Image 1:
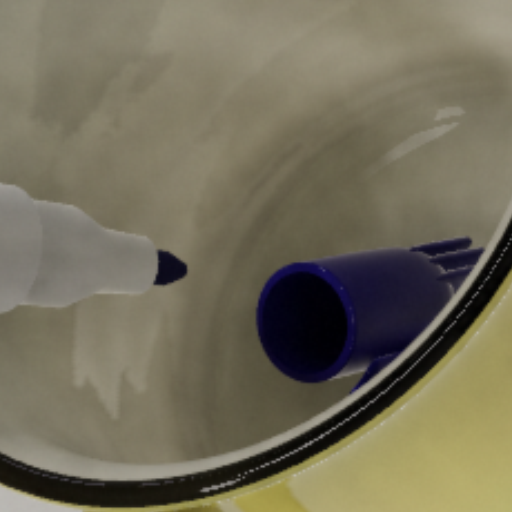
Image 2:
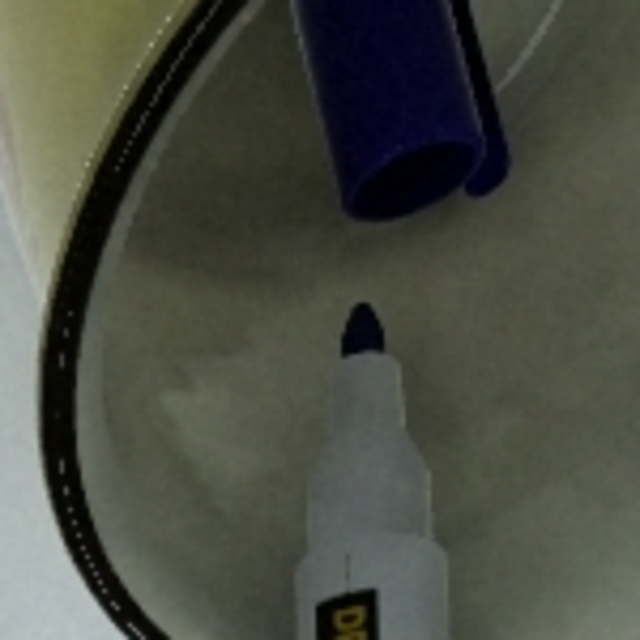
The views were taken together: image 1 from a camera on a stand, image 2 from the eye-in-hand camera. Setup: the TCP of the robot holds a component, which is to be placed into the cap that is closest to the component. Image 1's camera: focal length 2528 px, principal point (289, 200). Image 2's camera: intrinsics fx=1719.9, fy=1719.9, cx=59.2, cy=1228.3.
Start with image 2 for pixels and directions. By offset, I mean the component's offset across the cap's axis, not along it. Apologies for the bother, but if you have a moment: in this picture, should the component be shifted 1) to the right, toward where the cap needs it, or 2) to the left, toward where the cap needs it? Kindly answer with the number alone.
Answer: 1

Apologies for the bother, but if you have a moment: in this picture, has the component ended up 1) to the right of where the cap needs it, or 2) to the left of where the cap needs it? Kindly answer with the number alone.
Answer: 2

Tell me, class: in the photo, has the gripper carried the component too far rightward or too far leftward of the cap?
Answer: It has carried it too far leftward.

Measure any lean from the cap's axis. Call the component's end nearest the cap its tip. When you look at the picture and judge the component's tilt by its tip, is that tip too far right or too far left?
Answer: The tip is too far right.

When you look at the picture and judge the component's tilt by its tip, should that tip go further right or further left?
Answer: The tip should go further left.

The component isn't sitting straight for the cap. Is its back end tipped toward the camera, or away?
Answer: Toward

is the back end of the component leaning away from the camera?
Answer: no

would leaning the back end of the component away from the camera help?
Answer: yes

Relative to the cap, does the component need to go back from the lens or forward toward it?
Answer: Back from the lens, 8.6 mm.

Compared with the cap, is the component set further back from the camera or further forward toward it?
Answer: Further forward
